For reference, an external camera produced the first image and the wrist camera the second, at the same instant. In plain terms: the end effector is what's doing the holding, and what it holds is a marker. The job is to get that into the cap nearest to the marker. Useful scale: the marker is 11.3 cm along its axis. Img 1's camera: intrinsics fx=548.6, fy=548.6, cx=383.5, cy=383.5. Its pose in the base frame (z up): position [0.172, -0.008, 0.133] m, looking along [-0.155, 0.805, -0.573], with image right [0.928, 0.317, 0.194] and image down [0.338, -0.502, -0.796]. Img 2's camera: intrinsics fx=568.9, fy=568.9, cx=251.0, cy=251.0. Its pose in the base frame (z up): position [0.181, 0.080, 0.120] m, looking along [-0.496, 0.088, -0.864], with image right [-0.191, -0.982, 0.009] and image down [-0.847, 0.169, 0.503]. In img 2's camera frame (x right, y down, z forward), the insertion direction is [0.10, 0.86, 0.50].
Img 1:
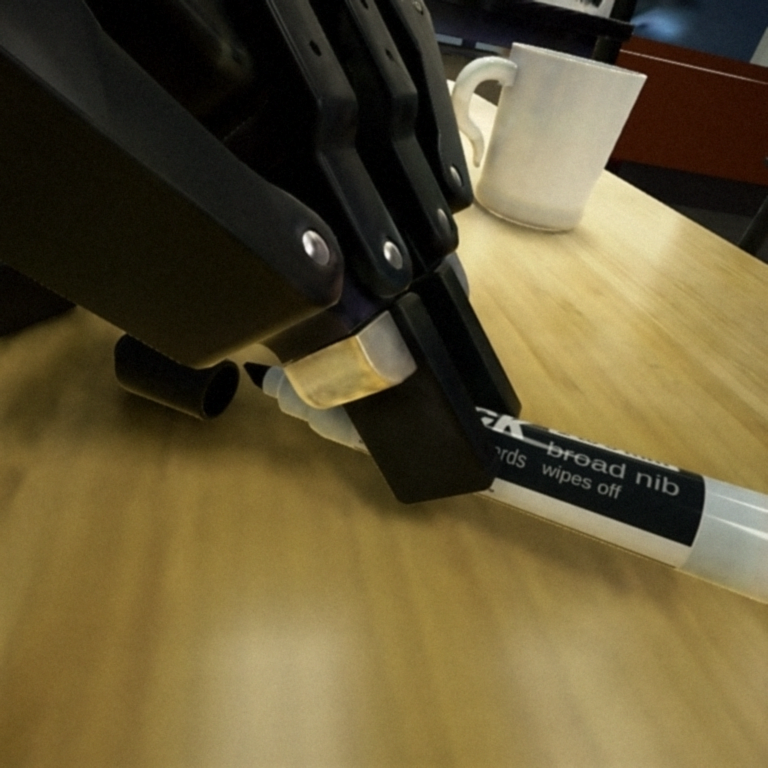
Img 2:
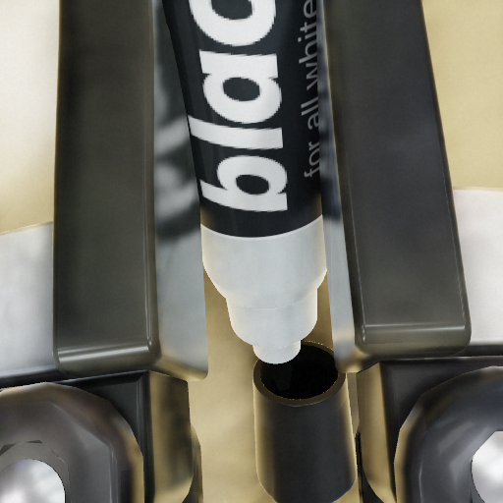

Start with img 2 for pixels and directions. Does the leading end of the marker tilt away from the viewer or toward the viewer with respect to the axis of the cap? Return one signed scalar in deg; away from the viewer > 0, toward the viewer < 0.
6
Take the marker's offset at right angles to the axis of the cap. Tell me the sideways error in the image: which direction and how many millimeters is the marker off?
Left, 3 mm
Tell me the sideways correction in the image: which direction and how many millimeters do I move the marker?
Right, 3 mm
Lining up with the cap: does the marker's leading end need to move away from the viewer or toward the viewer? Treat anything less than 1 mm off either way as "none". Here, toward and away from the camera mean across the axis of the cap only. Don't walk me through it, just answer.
Away
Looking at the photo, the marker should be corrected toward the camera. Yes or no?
No
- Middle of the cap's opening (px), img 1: [220, 391]
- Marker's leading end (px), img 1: [245, 368]
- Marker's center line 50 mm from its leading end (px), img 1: [447, 437]
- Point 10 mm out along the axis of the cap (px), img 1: [255, 408]
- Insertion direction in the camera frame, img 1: [-0.89, -0.38, 0.23]
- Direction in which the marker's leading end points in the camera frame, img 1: [-0.91, -0.29, 0.29]
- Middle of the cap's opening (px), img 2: [298, 370]
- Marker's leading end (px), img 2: [281, 382]
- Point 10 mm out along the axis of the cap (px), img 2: [295, 322]
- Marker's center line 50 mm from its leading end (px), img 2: [246, 45]
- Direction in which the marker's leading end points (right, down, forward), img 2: [0.10, 0.80, 0.59]
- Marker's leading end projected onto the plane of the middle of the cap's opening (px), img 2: [283, 404]
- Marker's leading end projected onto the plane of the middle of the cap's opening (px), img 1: [229, 361]
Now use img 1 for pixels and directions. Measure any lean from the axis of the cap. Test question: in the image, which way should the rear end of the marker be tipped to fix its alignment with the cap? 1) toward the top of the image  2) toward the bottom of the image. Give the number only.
2
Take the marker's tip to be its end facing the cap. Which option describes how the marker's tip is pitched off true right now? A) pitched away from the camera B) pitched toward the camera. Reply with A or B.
A
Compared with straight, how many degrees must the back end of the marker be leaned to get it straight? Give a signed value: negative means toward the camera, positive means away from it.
+4°
